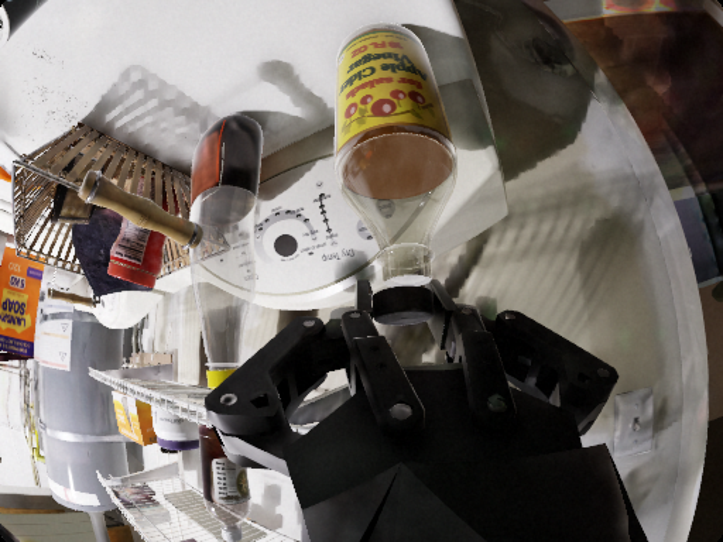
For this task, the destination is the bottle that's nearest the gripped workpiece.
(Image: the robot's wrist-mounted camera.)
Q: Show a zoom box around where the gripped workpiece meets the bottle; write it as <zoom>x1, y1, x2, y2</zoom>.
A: <zoom>330, 230, 480, 380</zoom>
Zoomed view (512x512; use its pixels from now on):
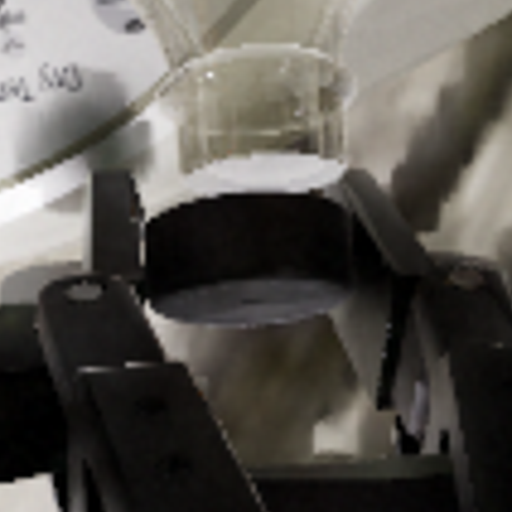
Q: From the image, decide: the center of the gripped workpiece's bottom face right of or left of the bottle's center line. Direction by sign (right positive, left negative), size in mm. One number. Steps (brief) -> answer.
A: Leading end at [246, 226], bottle at [264, 178]
Gap along the axis ≈ 5.8 mm
Pushed straight on, it lands at [243, 187]
Its miss has a component of 21.7 px left
Scale that way ≈ 6.93 px/mm
Offset = 21.7 / 6.93 = 3.1 mm
Answer: -3.1
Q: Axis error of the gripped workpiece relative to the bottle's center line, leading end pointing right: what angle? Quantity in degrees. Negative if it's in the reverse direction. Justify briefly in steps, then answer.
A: Leading end at [246, 226]
10 mm back along its center line: [250, 292]
If it were straight, that would be at [251, 294]
The difference has a component of 0.1 px left
At about 7.01 px/mm, that's 0.1 / 7.01 = 0.0 mm
Its tail end leans asin(0.0 / 10) = 0° that way
Answer: 0
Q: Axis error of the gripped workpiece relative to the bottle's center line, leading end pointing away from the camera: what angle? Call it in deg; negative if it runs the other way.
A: 6
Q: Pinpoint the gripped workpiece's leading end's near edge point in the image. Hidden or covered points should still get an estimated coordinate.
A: [242, 190]
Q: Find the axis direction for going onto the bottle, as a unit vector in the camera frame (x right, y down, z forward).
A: [-0.04, -0.95, 0.30]
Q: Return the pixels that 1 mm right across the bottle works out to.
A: 7.0
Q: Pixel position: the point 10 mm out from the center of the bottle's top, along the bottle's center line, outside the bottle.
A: [269, 247]
